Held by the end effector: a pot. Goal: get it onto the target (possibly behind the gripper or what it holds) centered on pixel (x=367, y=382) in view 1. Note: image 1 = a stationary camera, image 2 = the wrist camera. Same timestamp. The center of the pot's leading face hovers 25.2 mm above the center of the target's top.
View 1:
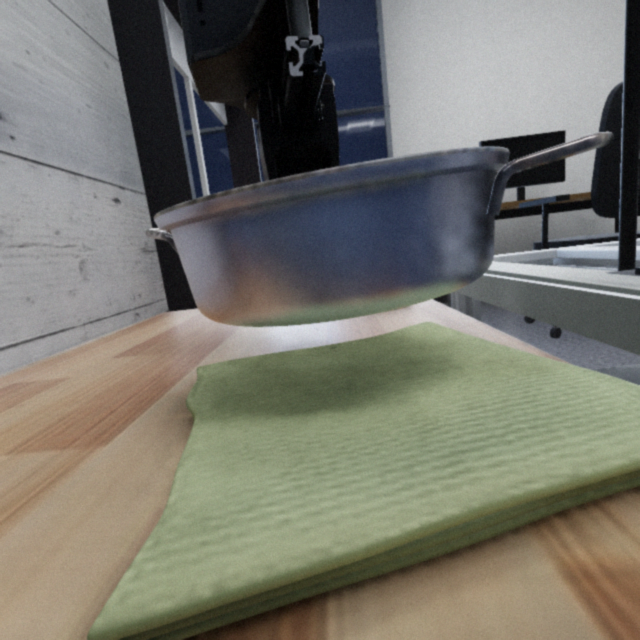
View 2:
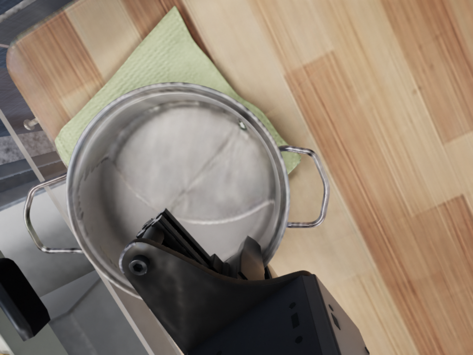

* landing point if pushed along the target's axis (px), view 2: [197, 177]
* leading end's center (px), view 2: [188, 188]
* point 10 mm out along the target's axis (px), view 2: [171, 154]
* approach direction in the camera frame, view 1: [0.12, 0.98, 0.18]
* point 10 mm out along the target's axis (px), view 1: [363, 347]
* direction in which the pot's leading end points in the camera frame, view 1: [0.17, 0.95, 0.25]
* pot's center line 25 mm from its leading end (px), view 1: [328, 206]
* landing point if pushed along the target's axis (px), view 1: [350, 363]

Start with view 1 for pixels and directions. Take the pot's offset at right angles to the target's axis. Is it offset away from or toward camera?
Away
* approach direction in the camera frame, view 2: [0.09, -0.21, 0.97]
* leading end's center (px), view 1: [342, 287]
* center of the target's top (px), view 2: [176, 151]
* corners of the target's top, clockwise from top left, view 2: [173, 5], [313, 157], [177, 277], [44, 146]

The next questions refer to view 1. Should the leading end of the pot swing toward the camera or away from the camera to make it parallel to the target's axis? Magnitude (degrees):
toward, 4°
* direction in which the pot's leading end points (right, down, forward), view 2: [0.07, -0.12, 0.99]

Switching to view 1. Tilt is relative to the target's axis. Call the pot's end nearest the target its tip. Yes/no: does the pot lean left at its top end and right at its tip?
yes

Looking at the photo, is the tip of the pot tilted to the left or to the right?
To the right.
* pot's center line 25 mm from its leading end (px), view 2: [177, 196]
